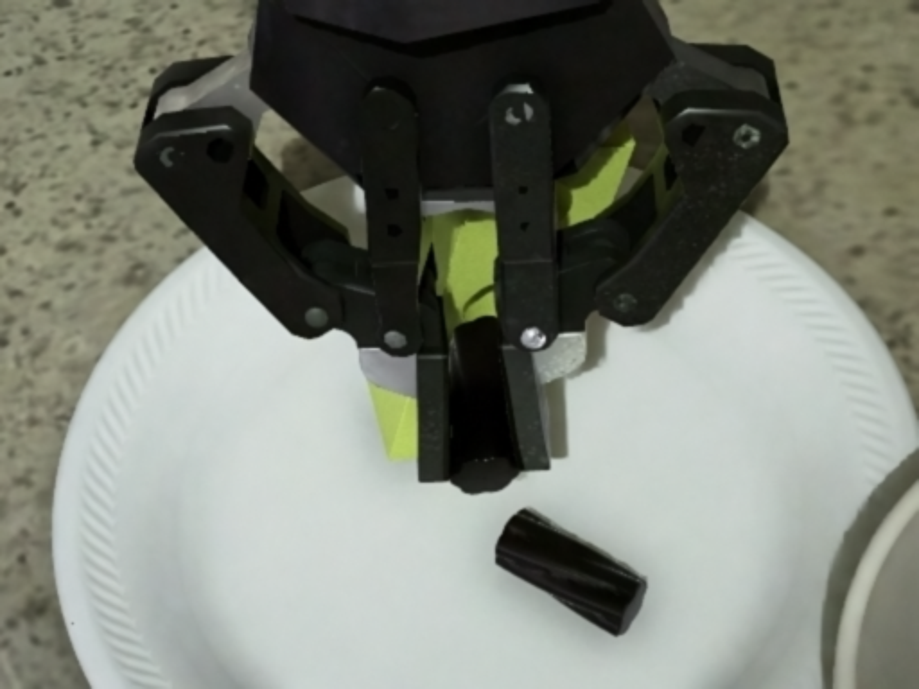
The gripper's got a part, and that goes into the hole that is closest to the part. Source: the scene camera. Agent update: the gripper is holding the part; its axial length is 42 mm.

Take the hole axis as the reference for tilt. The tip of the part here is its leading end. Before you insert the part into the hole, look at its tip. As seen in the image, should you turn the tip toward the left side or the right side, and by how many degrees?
The left side, 12 degrees
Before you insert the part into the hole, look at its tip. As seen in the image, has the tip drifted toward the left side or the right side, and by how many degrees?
The right side, 12 degrees
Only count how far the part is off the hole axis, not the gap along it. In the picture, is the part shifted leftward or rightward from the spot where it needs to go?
It's shifted leftward.
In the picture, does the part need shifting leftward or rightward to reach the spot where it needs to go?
It needs shifting rightward.
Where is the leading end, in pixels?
(482, 331)
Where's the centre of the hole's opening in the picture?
(499, 305)
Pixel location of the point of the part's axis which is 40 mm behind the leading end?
(488, 473)
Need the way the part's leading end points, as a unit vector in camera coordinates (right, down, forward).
[-0.03, -0.81, 0.59]
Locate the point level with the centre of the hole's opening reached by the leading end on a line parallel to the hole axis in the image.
(476, 312)
